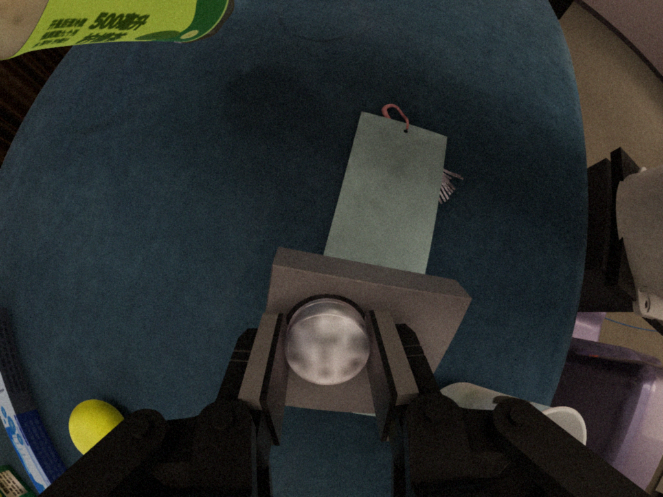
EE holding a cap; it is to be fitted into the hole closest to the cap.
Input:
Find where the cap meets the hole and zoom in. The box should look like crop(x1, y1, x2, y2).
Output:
crop(250, 260, 410, 420)
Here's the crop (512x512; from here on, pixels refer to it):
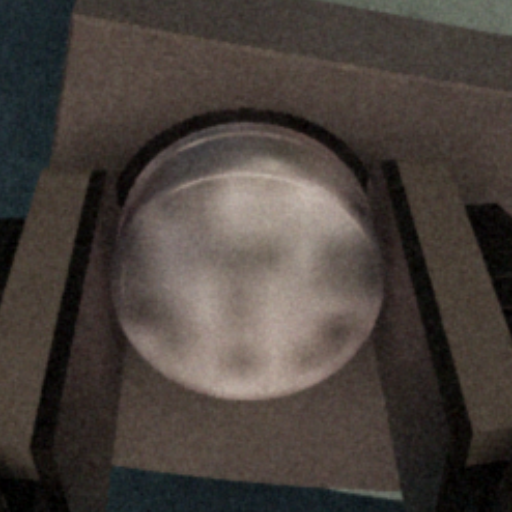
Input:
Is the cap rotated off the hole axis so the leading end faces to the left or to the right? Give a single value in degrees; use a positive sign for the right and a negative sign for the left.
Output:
1
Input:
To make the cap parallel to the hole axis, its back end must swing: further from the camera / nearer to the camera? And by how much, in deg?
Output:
further, 14°
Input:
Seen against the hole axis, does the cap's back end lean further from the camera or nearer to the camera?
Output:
nearer
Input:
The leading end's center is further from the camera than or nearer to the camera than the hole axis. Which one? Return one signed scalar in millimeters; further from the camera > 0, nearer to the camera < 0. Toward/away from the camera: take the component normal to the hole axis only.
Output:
-1
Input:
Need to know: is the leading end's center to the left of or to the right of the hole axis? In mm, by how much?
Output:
0 mm
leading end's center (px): (246, 242)
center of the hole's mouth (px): (244, 223)
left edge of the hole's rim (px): (110, 228)
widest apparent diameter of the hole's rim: 268 px
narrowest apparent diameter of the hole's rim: 210 px
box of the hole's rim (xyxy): [109, 109, 377, 319]
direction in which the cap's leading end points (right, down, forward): [-0.02, -0.12, 0.99]
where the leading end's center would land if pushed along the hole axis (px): (245, 219)
